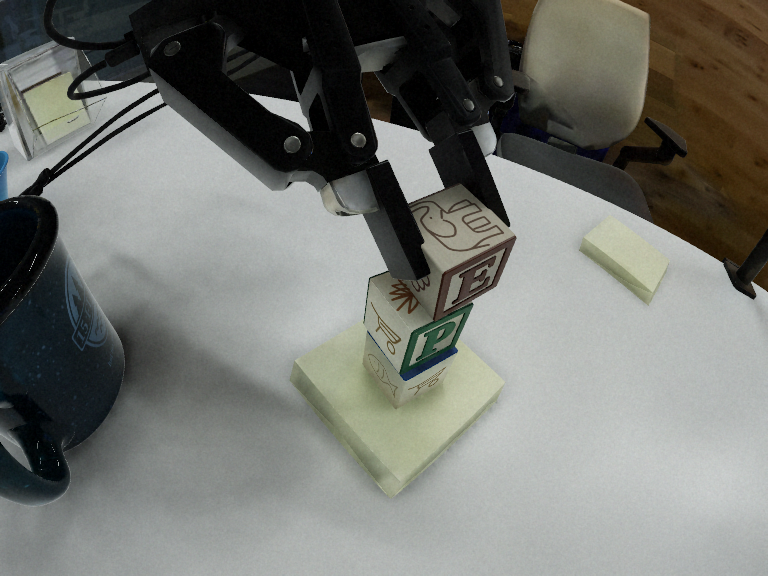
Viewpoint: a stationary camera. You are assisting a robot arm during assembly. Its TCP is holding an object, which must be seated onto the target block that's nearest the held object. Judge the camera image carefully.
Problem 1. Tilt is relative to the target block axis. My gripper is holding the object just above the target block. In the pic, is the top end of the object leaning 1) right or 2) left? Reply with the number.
2
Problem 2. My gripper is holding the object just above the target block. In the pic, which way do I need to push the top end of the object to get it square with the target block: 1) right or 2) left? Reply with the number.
1
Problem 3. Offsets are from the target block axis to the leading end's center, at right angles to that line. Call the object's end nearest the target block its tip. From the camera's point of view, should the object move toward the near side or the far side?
Toward the near side.
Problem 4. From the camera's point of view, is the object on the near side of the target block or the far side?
The far side.
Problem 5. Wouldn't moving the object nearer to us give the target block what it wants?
Yes
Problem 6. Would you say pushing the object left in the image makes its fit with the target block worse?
No
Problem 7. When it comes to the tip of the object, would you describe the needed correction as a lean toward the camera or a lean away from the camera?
Toward
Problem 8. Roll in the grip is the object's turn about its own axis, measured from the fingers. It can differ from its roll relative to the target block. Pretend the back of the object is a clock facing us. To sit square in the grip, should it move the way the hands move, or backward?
It should move backward, 2.3°.
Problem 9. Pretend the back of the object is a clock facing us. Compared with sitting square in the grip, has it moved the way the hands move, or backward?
It has moved the way the hands move, 2.3°.
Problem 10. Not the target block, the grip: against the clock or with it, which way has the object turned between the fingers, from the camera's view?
with
